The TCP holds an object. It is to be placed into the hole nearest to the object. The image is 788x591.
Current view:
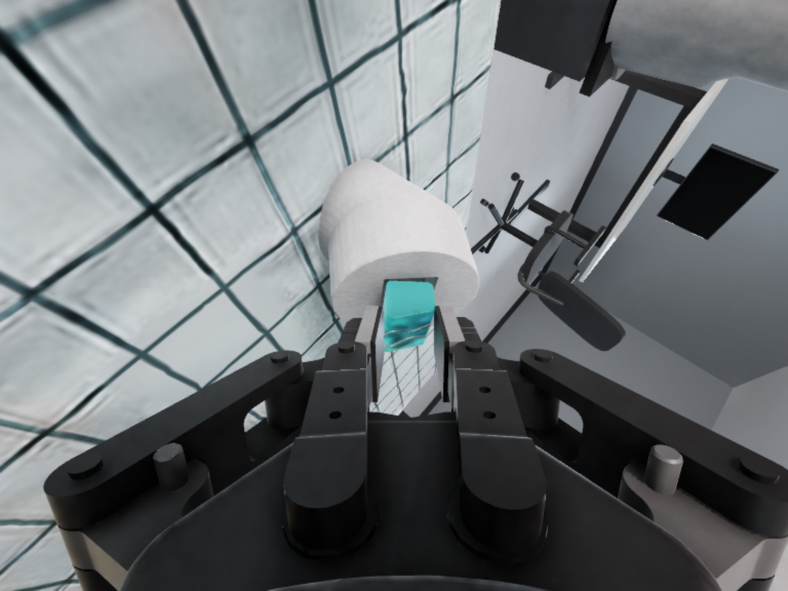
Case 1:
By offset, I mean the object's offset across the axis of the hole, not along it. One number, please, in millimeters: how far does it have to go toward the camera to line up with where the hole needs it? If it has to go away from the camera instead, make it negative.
-1.7 mm
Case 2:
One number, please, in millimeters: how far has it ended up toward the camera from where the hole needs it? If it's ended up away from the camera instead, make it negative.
+1.7 mm
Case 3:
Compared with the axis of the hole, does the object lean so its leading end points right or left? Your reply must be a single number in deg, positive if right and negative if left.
5
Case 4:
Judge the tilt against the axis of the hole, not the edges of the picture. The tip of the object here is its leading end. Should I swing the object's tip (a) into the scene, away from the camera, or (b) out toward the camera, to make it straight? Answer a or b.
b
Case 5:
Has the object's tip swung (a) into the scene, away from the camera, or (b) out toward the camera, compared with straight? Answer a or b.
a
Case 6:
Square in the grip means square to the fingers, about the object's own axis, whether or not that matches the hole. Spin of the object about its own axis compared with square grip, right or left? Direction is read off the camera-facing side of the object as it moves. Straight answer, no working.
right
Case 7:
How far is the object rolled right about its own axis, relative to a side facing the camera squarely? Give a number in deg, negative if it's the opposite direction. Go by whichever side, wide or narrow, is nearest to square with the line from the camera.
10
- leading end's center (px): (405, 300)
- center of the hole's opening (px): (406, 298)
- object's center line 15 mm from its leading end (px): (407, 328)
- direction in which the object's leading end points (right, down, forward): [-0.04, -0.80, 0.60]
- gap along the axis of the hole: 1.8 mm
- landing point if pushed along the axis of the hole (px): (404, 296)
